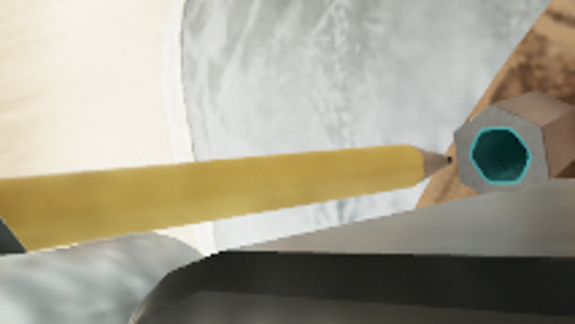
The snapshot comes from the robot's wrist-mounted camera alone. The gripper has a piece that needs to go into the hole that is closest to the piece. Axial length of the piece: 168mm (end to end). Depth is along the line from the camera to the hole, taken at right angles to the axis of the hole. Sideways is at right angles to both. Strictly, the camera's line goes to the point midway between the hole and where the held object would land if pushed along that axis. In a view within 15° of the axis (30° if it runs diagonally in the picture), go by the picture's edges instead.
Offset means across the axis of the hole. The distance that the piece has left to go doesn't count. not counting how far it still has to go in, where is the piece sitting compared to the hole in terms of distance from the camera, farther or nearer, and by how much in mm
farther, 8 mm
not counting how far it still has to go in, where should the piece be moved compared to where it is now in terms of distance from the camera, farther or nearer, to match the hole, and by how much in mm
nearer, 8 mm
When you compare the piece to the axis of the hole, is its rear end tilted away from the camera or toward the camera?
away
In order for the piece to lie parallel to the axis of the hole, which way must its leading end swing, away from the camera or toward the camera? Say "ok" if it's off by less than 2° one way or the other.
away
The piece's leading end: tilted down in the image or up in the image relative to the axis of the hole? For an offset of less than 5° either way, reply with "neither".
down
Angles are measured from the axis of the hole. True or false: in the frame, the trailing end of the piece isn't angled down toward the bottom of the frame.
True
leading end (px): (450, 160)
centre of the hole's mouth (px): (499, 155)
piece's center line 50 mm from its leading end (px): (290, 179)
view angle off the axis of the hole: 14°
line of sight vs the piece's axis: 25°
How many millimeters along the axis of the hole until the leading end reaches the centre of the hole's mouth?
Hard to tell when looking along the axis: about 0 to 13 mm. A side view would settle it.
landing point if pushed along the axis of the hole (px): (451, 159)
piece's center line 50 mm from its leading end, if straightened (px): (348, 207)
